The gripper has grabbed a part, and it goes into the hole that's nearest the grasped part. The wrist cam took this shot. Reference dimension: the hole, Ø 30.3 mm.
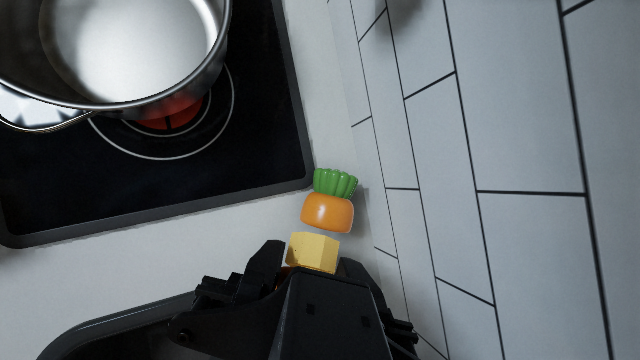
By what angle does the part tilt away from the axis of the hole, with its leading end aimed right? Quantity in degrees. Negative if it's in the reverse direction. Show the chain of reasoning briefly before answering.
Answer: Leading end at (315,239)
10 mm back along its center line: (312,255)
If it were straight, that would be at (311,255)
The difference has a component of 0.5 px right
At about 1.64 px/mm, that's 0.5 / 1.64 = 0.3 mm
Its back end leans asin(0.3 / 10) = 2° that way, so its leading end points left
Answer: -2

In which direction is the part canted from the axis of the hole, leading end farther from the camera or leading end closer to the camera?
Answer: farther

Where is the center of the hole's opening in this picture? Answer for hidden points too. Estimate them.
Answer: (324,226)

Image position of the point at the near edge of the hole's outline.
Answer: (323,229)

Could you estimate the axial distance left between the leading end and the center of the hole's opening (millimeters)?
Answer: 6.2 mm

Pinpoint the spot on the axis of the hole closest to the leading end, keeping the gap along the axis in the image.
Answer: (322,235)

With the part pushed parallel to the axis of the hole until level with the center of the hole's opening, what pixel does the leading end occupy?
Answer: (318,229)
